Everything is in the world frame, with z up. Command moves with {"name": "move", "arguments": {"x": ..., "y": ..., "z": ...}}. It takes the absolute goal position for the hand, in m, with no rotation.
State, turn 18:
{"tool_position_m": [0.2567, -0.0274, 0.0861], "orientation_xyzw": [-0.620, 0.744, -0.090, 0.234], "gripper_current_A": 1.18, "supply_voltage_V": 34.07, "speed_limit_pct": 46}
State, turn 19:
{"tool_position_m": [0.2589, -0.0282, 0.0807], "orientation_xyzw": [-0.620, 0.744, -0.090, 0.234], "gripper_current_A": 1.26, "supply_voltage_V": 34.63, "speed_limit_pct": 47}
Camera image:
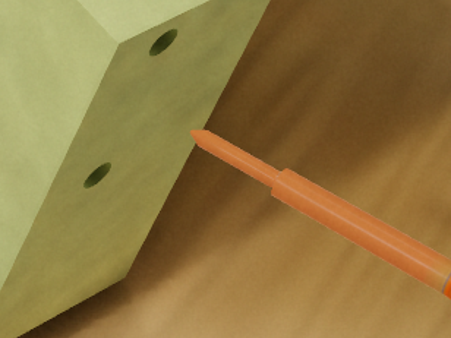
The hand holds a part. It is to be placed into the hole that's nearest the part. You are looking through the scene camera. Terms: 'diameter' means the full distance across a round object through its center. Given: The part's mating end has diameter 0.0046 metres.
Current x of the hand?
0.2589
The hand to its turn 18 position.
{"name": "move", "arguments": {"x": 0.2567, "y": -0.0274, "z": 0.0861}}
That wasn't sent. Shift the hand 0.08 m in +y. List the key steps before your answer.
Now at [0.2589, -0.0282, 0.0807]
Move by [0.0000, 0.0800, 0.0000]
x: 0.2589 + 0.0000 = 0.2589
y: -0.0282 + 0.0800 = 0.0518
z: 0.0807 + 0.0000 = 0.0807
So: {"name": "move", "arguments": {"x": 0.2589, "y": 0.0518, "z": 0.0807}}
